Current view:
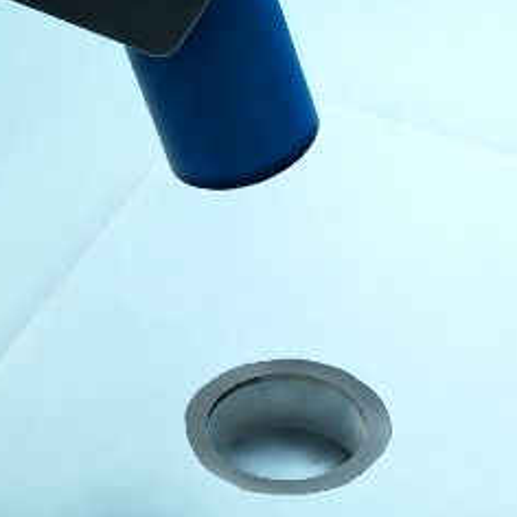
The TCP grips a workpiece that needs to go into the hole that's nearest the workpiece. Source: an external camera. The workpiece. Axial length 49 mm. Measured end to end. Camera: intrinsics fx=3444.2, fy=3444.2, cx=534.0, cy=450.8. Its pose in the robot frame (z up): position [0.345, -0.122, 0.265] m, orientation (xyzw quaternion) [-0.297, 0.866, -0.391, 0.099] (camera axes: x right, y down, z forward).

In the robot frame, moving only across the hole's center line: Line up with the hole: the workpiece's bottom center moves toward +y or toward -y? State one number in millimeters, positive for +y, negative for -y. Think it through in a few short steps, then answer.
Move to the right ≈ 4.6 mm, along [-0.77, -0.63, 0.00]
Move away from the viewer ≈ -0.4 mm, along [0.63, -0.77, 0.00]
y: 4.6 × -0.63 + -0.4 × -0.77 = -2.6 mm
So: -2.6

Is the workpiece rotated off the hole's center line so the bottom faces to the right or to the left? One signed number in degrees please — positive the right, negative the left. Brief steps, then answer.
Bottom at (245,144)
10 mm back along its center line: (216,64)
If it were straight, that would be at (245,63)
The difference has a component of 29.3 px to the left
At about 10.21 px/mm, that's 29.3 / 10.21 = 2.9 mm
Its tail end leans asin(2.9 / 10) = 17° that way, so its bottom points to the right
So: 17

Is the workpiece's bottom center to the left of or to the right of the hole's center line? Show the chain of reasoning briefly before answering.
Bottom at (245,144), hole at (286,425)
Gap along the axis ≈ 37.7 mm
Pushed straight in, it lands at (243,422)
Its miss has a component of 42.6 px to the left
Scale that way ≈ 9.32 px/mm
Offset = 42.6 / 9.32 = 4.6 mm
So: Left

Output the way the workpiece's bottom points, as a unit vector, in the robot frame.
[-0.24, -0.16, -0.96]

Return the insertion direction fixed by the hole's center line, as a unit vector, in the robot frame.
[0.00, 0.00, -1.00]

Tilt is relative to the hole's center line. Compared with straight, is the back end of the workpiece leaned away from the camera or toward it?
Away from the camera
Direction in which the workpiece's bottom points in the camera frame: [0.23, 0.73, 0.65]
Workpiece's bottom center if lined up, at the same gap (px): (291,147)
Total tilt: 17°
